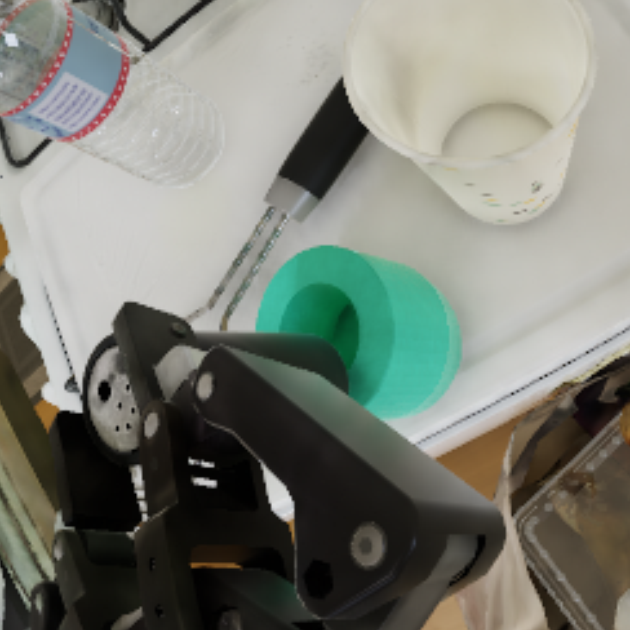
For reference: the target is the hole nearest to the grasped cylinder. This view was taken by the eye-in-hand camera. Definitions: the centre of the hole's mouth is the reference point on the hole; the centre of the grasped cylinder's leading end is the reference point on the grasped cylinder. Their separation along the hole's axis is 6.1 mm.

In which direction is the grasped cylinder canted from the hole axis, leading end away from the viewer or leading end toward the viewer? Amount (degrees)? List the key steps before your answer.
If it were straight, the grasped cylinder would be seen about 41° from end-on
It's seen about 34° from end-on
Its tail end leans 41 - 34 = 7° toward the viewer, so its leading end points away from the viewer
Answer: away, 7 deg
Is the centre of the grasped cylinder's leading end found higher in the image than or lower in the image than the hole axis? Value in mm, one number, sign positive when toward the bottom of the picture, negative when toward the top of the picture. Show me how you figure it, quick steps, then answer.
Leading end at (305, 385), hole at (317, 335)
Gap along the axis ≈ 6.1 mm
Pushed straight in, it lands at (315, 385)
Its miss has a component of 49.9 px toward the bottom of the picture
Scale that way ≈ 2.52 px/mm
Offset = 49.9 / 2.52 = 19.8 mm
Answer: 19.8
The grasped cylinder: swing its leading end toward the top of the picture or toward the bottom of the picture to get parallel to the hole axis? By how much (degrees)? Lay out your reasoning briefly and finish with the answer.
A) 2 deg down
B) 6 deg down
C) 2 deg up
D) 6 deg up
Leading end at (305, 385)
50 mm back along its center line: (220, 391)
If it were straight, that would be at (206, 386)
The difference has a component of 4.2 px toward the bottom of the picture
At about 3.03 px/mm, that's 4.2 / 3.03 = 1.4 mm
Its tail end leans asin(1.4 / 50) = 2° that way, so its leading end points toward the top of the picture
Answer: A
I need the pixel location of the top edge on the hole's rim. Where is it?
(318, 282)
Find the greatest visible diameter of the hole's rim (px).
105 px
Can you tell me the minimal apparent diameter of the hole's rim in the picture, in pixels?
80 px
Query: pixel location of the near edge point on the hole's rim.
(359, 335)
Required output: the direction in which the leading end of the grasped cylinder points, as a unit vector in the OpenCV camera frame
[0.63, -0.04, 0.77]
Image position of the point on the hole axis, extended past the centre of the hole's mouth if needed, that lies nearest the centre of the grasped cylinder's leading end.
(307, 334)
